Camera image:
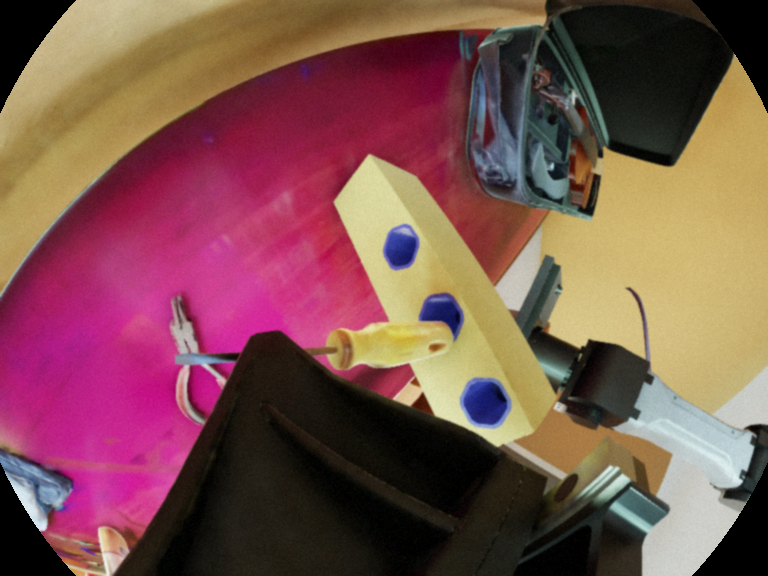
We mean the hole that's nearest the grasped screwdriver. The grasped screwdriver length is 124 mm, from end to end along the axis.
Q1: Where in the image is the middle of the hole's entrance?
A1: [440, 318]
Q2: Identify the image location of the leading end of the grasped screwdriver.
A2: [440, 337]
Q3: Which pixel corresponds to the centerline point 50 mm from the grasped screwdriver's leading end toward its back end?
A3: [369, 346]
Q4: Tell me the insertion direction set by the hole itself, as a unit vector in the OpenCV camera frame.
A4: [0.69, 0.03, 0.72]
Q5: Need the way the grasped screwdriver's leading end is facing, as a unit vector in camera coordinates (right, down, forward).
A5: [0.72, 0.05, 0.69]
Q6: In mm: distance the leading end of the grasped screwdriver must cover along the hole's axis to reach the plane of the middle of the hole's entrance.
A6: 5.0 mm
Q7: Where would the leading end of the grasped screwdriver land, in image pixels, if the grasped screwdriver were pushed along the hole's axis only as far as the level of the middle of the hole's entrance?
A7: [445, 336]
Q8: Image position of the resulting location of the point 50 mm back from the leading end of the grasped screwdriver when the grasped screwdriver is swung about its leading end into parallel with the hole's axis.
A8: [372, 348]
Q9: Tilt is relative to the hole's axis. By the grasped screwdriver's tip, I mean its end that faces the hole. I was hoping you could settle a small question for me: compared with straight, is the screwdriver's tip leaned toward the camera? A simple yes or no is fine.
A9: Yes
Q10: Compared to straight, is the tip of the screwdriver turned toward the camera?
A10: Yes
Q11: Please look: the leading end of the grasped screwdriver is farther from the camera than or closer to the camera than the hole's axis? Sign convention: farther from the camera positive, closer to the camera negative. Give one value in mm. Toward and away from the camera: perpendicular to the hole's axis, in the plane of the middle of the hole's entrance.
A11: -2.1
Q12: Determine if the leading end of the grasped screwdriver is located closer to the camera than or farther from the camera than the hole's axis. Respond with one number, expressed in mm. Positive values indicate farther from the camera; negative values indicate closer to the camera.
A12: -2.1
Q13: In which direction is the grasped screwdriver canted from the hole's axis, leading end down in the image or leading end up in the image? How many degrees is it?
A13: down, 1.3°
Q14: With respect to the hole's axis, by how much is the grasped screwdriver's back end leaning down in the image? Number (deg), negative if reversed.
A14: -1.3
